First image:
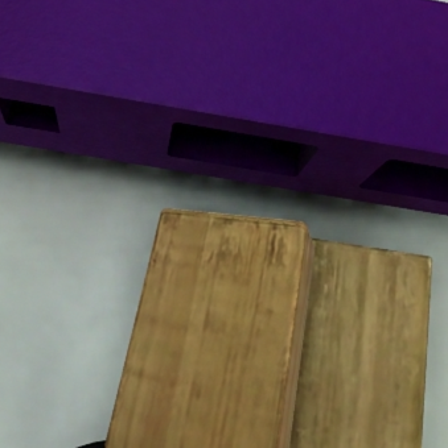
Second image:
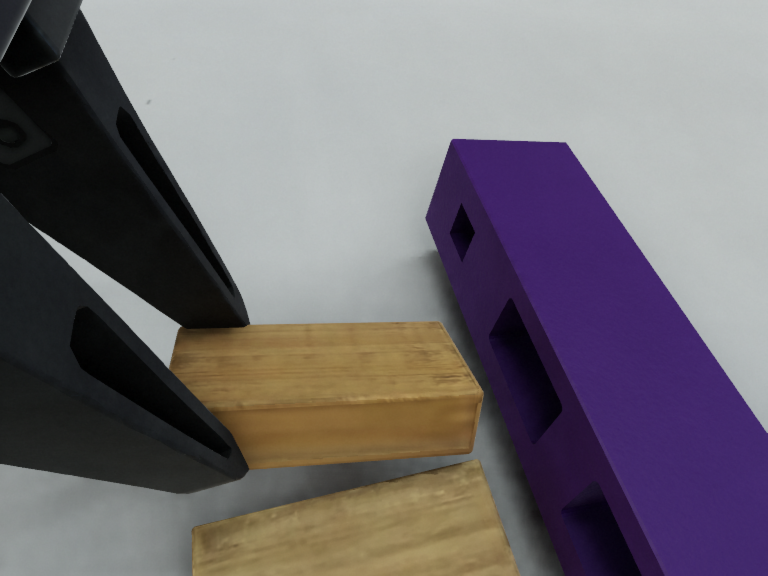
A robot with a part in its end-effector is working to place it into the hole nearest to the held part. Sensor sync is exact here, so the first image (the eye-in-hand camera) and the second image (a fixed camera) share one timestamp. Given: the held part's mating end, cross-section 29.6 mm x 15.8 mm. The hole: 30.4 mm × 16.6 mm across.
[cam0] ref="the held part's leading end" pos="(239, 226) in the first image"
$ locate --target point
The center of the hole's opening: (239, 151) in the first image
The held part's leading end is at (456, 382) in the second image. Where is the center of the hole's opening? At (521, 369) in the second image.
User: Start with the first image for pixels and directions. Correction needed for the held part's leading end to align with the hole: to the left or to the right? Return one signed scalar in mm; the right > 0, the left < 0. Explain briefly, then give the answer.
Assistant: Leading end at (239, 226), hole at (239, 151)
Gap along the axis ≈ 16.7 mm
Pushed straight in, it lands at (246, 153)
Its miss has a component of 7.3 px to the right
Scale that way ≈ 4.66 px/mm
Offset = 7.3 / 4.66 = 1.6 mm
So: -1.6
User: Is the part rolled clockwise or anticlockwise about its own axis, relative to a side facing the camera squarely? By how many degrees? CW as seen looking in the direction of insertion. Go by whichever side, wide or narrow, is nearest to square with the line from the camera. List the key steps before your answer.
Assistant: Across its leading end, its midline runs from (172, 219) to (312, 234)
Square to the camera, that would run from (168, 212) to (311, 239)
So it's rolled about 15° anticlockwise
So: 15 degrees anticlockwise
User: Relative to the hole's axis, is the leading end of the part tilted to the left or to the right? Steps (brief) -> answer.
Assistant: Leading end at (239, 226)
30 mm back along its center line: (211, 378)
If it were straight, that would be at (224, 380)
The difference has a component of 13.4 px to the left
At about 5.44 px/mm, that's 13.4 / 5.44 = 2.5 mm
Its tail end leans asin(2.5 / 30) = 5° that way, so its leading end points to the right
So: Right
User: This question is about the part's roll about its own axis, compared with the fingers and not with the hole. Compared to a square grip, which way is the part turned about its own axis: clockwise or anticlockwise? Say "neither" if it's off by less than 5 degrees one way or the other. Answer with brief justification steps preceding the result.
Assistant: Across its leading end, its midline runs from (172, 219) to (312, 234)
Square in the fingers, that would run from (168, 209) to (309, 242)
So it's rolled about 24° anticlockwise
So: Anticlockwise
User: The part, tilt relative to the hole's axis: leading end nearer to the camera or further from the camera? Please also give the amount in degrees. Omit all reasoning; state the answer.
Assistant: 1 degree nearer
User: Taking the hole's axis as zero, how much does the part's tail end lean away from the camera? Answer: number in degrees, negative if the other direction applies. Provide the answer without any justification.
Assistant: 1
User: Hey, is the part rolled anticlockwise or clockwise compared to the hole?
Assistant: Anticlockwise
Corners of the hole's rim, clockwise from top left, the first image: (173, 121), (320, 146), (296, 177), (166, 155)
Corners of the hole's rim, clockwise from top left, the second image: (510, 295), (564, 409), (532, 446), (487, 337)
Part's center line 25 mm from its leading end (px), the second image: (344, 387)
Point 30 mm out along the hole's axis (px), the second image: (398, 381)
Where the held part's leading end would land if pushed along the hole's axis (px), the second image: (523, 375)
